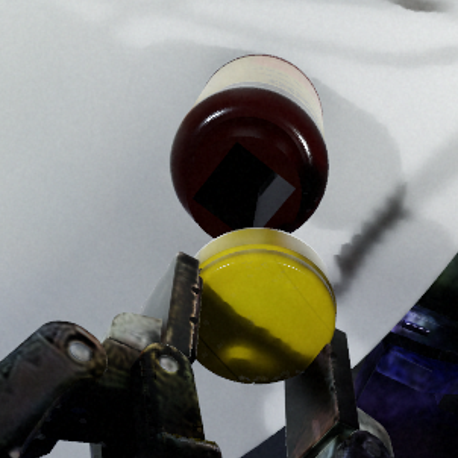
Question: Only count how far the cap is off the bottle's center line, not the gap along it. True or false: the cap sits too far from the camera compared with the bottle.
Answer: True
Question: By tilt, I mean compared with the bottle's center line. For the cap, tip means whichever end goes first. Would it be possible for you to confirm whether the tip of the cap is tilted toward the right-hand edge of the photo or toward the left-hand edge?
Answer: It is tilted toward the left-hand edge.
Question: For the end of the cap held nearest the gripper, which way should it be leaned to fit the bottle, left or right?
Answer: left
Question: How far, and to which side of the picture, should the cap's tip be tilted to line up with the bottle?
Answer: 4.8° to the right
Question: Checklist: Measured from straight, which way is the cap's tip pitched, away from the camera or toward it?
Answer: The tip is pitched 6.5° toward the camera.
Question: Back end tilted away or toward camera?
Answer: away
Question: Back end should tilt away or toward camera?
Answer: toward
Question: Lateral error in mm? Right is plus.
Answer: 8.2 mm
